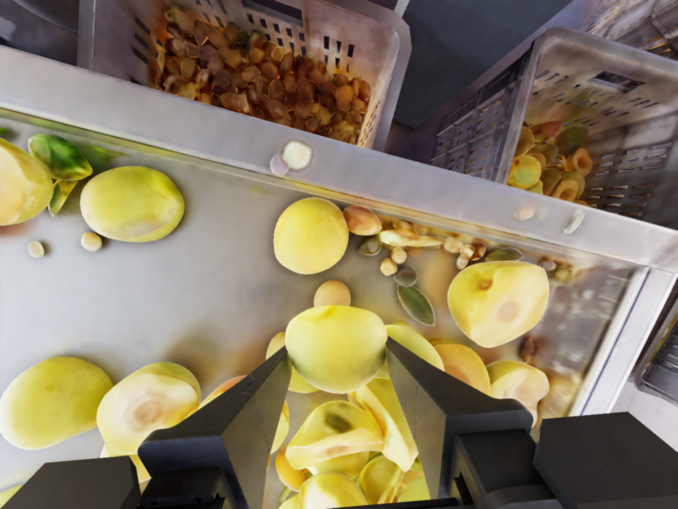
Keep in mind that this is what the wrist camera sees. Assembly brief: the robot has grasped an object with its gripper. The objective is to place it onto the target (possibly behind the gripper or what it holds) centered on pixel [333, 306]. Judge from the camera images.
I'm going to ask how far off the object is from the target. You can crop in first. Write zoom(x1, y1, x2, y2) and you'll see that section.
zoom(280, 260, 410, 390)
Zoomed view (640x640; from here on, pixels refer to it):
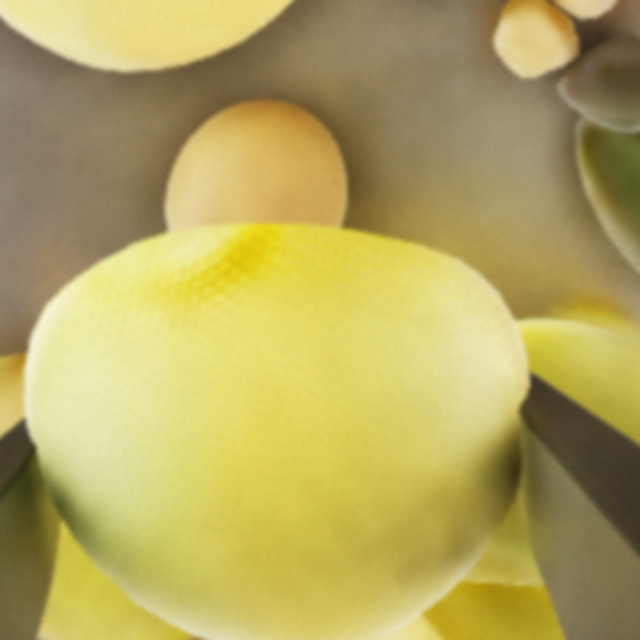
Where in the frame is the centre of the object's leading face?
(274, 382)
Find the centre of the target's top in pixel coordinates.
(263, 230)
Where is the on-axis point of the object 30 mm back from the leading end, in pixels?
(284, 606)
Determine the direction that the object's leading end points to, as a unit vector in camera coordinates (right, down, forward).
[-0.05, -0.50, 0.86]
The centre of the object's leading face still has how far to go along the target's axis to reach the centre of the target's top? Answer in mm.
33 mm
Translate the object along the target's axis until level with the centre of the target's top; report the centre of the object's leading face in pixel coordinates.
(255, 272)
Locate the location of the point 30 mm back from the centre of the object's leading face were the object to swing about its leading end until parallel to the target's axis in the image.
(300, 534)
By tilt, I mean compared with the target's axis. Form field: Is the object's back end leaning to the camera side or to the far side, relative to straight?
The back end leans 18.8° to the far side.
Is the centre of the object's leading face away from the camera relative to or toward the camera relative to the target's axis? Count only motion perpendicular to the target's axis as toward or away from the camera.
Away
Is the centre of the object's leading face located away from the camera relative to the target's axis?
Yes
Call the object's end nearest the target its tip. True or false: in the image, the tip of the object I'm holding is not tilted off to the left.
True
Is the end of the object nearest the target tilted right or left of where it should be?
right
